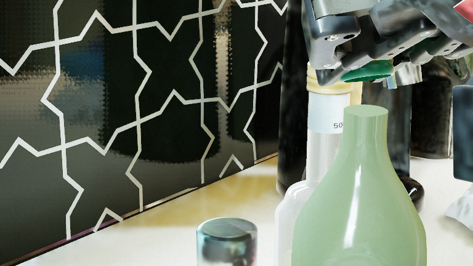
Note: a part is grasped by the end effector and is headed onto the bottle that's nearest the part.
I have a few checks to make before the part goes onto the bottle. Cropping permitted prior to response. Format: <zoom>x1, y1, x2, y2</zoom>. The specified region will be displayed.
<zoom>300, 30, 400, 130</zoom>
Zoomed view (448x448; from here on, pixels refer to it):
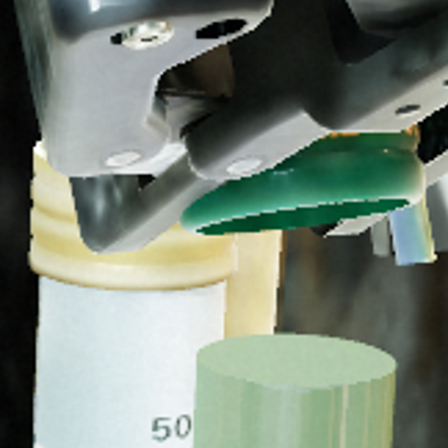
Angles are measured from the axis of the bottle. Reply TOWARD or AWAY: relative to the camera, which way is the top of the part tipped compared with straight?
AWAY
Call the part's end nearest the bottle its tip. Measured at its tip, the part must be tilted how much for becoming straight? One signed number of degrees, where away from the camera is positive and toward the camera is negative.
+18°
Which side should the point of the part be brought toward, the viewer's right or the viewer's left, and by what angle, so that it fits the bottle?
The viewer's left, 10°
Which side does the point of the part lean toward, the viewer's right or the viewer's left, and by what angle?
The viewer's right, 10°
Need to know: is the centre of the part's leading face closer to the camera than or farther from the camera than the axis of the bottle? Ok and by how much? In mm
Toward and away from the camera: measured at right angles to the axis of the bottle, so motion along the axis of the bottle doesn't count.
0.1 mm closer
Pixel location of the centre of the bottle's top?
(295, 359)
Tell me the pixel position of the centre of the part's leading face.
(302, 216)
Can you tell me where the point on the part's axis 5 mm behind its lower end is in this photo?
(297, 177)
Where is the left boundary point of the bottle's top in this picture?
(195, 354)
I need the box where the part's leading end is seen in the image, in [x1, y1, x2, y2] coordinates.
[180, 196, 427, 236]
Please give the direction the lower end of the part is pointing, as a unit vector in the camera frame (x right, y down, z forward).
[0.12, 0.99, -0.05]
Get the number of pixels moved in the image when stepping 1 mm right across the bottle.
7.9
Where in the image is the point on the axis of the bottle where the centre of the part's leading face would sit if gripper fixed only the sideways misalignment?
(303, 216)
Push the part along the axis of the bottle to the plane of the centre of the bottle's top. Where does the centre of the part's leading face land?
(295, 359)
